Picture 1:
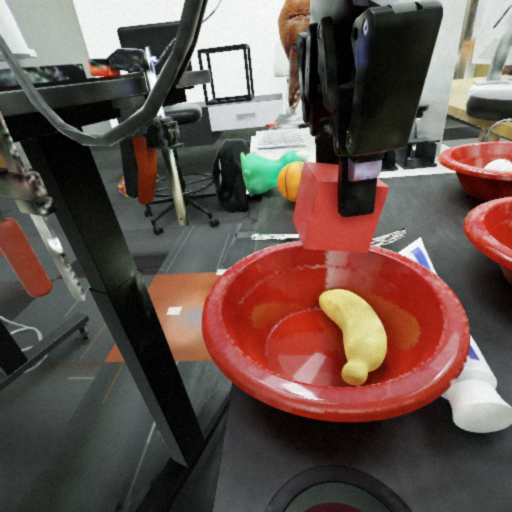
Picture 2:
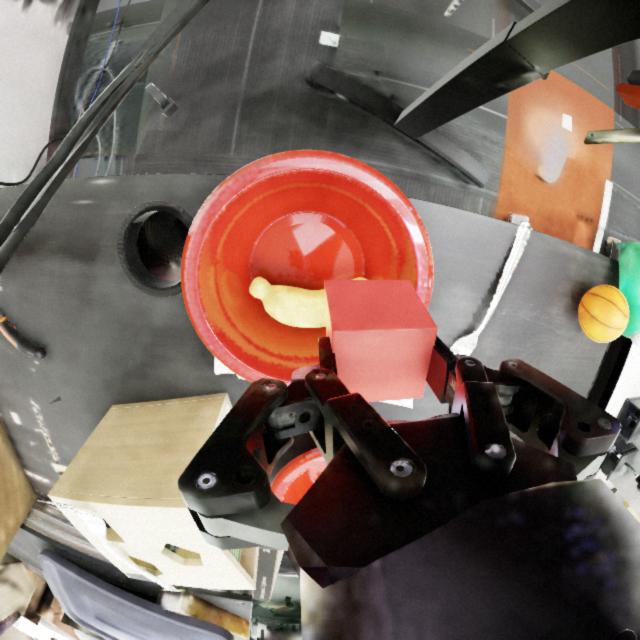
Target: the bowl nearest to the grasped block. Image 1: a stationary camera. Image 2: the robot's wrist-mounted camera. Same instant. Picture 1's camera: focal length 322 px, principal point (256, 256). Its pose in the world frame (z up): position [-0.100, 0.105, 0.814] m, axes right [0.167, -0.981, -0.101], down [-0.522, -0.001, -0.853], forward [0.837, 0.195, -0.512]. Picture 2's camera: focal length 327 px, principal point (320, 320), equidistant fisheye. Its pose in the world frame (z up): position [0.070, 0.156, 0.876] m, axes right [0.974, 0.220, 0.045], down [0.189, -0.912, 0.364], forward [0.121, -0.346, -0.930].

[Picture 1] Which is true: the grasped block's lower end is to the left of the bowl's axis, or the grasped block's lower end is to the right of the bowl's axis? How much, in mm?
0.1 mm right
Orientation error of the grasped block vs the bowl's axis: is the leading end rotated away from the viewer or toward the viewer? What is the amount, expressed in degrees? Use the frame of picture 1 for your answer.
4 deg toward
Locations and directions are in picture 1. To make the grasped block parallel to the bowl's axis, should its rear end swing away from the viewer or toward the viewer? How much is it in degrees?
4 deg toward
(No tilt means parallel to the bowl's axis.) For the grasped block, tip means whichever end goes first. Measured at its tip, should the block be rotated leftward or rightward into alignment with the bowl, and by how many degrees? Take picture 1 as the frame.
Rightward, 13°
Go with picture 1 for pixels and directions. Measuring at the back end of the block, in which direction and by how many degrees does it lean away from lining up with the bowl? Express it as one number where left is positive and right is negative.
-13°
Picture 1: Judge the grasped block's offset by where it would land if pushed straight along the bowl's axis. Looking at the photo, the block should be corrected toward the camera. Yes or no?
Yes
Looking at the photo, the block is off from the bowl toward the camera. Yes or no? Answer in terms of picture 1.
No
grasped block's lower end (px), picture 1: (327, 235)
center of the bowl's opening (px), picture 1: (326, 296)
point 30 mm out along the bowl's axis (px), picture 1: (326, 260)
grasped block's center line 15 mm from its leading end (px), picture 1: (332, 217)
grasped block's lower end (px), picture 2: (366, 314)
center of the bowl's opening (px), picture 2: (307, 286)
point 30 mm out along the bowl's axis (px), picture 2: (308, 301)
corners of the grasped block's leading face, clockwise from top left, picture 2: (324, 279), (412, 279), (400, 343), (323, 346)
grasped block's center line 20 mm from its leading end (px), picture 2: (372, 334)
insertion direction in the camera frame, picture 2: [-0.05, -0.36, 0.93]
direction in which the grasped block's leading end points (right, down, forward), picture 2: [-0.05, -0.58, 0.82]
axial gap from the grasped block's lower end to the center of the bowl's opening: 29.7 mm
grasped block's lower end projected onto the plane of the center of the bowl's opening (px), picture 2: (358, 298)
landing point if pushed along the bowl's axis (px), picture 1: (326, 268)
